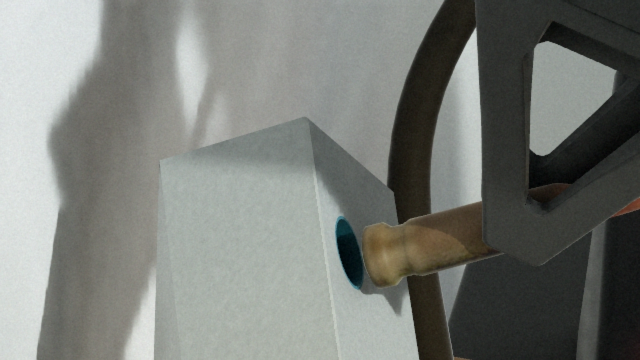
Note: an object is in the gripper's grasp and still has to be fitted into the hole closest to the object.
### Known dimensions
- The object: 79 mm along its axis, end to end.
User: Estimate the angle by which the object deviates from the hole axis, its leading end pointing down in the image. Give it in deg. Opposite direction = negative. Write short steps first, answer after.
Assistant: Leading end at (369, 258)
20 mm back along its center line: (448, 238)
If it were straight, that would be at (448, 236)
The difference has a component of 1.5 px down in the image
At about 4.31 px/mm, that's 1.5 / 4.31 = 0.3 mm
Its back end leans asin(0.3 / 20) = 1° that way, so its leading end points up in the image
So: -1
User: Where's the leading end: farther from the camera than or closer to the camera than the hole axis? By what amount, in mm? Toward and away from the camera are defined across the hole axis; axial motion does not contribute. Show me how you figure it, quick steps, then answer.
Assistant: Leading end at (369, 258), hole at (349, 252)
Gap along the axis ≈ 3.9 mm
Pushed straight in, it lands at (354, 262)
Its miss has a component of 1.7 px farther from the camera
Scale that way ≈ 1.33 px/mm
Offset = 1.7 / 1.33 = 1.3 mm
So: 1.3 mm farther
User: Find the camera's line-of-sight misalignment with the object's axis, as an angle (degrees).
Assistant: 72
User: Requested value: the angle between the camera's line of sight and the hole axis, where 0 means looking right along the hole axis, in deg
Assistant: 72
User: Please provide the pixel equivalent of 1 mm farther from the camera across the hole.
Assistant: 1.3
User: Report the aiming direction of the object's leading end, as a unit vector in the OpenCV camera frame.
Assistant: [-0.91, 0.25, 0.32]
